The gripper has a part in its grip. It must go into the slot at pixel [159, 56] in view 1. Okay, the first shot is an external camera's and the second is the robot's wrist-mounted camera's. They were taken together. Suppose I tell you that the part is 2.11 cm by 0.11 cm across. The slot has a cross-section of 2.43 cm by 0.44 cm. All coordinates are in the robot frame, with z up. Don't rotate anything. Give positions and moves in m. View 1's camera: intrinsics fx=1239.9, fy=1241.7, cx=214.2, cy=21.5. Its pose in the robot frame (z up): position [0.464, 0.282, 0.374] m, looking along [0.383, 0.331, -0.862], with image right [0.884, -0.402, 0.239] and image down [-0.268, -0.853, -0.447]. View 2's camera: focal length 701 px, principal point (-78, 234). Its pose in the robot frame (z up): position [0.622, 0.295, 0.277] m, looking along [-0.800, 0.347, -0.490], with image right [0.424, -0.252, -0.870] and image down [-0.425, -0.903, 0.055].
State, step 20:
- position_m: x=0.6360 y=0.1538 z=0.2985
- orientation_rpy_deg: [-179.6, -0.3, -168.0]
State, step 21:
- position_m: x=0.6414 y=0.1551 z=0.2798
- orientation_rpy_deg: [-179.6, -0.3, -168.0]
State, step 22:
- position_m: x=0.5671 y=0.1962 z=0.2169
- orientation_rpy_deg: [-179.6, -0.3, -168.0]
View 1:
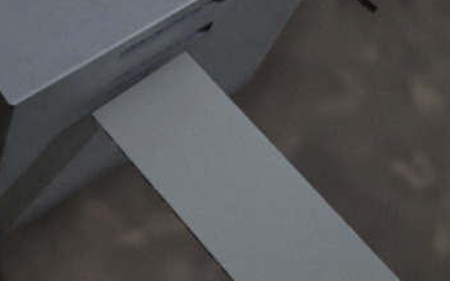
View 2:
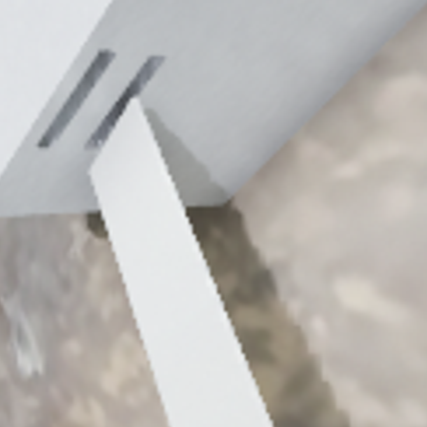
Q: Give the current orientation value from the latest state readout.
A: [-179.6, -0.3, -168.0]
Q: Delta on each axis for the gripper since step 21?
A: x=-0.0743 y=0.0411 z=-0.0629
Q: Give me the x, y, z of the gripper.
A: x=0.5671 y=0.1962 z=0.2169
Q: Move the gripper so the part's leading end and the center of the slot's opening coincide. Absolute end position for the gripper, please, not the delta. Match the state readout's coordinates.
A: x=0.5728 y=0.1998 z=0.2173
